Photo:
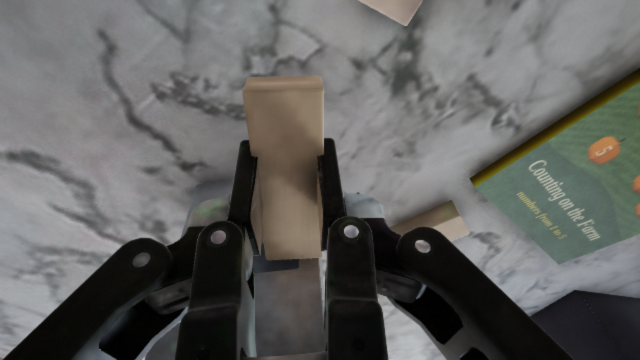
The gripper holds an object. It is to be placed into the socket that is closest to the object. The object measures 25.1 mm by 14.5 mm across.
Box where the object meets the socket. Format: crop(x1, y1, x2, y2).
crop(150, 30, 470, 350)
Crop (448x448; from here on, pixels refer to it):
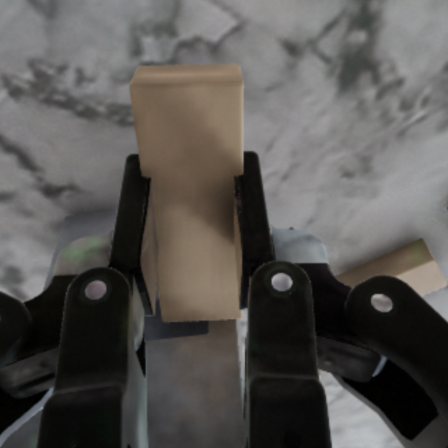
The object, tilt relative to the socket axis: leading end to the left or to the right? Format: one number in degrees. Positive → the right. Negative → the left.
-7
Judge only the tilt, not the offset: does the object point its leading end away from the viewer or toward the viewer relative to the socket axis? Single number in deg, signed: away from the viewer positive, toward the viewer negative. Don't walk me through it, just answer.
-8
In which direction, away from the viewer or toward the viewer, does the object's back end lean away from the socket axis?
Away
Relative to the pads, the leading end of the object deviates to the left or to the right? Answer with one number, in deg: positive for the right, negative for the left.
1
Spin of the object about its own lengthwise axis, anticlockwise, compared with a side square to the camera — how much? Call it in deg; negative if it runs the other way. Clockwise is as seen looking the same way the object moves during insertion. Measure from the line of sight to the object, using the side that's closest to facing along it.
-3
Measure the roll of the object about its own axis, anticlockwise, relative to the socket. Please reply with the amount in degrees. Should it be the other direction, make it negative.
0
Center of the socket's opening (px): (168,317)
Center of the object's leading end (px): (202,304)
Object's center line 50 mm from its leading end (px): (193,169)
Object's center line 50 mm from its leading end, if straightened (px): (175,188)
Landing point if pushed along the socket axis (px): (204,312)
